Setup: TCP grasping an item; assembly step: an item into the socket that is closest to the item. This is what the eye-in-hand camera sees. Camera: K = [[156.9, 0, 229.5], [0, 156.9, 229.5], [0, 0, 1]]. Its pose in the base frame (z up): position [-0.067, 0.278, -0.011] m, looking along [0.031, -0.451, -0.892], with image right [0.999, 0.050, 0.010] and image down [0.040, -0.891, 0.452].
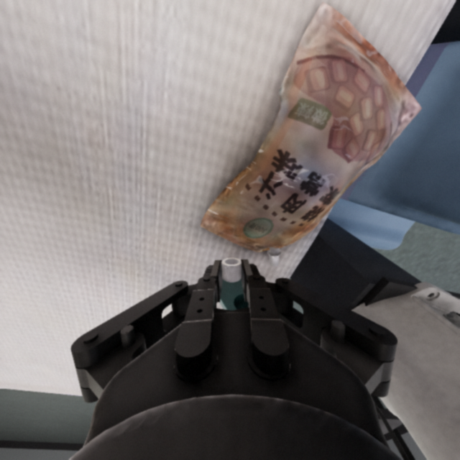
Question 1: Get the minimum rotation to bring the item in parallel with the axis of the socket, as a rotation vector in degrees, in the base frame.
[15, 3, 7]
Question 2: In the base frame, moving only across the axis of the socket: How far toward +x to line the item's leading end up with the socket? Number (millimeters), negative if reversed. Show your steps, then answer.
Move to the right ≈ 7.9 mm, along [0.98, 0.18, -0.06]
Move away from the viewer ≈ -4.8 mm, along [-0.06, -0.01, -1.00]
x: 7.9 × 0.98 + -4.8 × -0.06 = 8.0 mm
So: 8.0
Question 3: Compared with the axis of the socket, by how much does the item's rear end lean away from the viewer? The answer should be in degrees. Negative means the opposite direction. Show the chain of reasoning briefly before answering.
If it were straight, the item would be seen about 47° from end-on
It's seen about 61° from end-on
Its rear end leans 61 - 47 = 14° away from the viewer, so its leading end points toward the viewer
So: 14
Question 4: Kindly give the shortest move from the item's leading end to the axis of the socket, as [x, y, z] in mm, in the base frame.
[8.0, 1.4, 4.3]
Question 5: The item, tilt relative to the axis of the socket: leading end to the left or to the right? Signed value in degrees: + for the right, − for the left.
-8
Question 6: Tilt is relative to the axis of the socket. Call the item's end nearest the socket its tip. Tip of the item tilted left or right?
Left
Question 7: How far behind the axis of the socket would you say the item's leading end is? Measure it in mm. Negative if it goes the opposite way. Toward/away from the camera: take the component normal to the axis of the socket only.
4.8
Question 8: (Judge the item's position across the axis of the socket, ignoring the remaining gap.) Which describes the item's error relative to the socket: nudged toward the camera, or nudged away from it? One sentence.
It's nudged away from the camera.
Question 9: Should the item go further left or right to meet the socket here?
right
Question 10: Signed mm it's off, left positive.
7.9 mm
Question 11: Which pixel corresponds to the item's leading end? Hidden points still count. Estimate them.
x=231, y=277
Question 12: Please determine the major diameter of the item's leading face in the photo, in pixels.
19
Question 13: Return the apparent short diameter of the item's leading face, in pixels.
10
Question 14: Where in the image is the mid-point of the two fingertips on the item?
x=231, y=271
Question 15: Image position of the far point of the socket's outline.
x=241, y=294
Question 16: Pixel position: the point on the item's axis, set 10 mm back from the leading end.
x=231, y=267
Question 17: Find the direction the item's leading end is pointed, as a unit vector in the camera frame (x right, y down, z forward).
[0.00, 0.98, 0.21]
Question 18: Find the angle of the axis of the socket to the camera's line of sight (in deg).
38
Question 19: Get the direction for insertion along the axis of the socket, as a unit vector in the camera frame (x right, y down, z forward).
[0.13, 0.88, 0.45]
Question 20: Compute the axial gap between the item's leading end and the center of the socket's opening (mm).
30.8
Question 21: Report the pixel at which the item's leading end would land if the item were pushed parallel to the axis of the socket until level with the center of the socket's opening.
x=235, y=299
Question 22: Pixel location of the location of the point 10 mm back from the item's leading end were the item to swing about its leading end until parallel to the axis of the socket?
x=230, y=269
